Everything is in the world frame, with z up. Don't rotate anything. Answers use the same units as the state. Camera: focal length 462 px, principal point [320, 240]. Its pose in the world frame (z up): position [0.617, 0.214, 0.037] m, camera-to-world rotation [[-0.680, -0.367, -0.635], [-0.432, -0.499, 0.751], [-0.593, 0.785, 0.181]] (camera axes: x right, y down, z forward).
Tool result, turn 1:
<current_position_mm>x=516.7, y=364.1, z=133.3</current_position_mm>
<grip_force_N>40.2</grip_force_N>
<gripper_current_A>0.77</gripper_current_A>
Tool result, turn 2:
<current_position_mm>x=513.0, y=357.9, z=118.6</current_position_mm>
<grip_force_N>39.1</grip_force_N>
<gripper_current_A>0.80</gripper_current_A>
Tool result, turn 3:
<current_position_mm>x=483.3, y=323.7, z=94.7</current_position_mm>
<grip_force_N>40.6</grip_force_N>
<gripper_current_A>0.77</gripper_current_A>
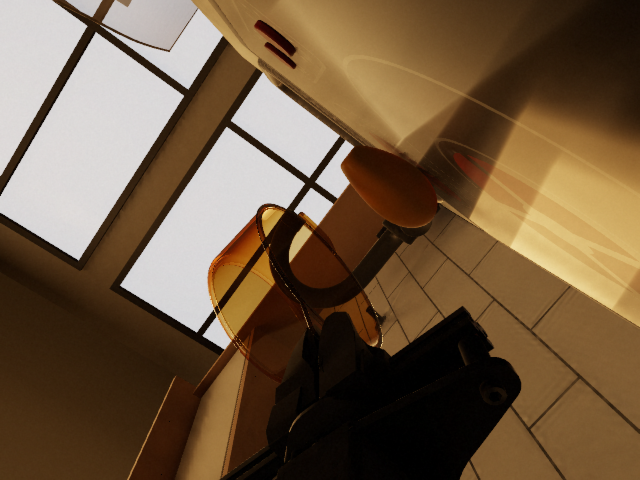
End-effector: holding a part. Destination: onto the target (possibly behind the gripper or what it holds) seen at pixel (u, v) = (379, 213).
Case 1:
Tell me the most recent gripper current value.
0.77 A
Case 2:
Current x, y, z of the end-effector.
x=483.3, y=323.7, z=94.7
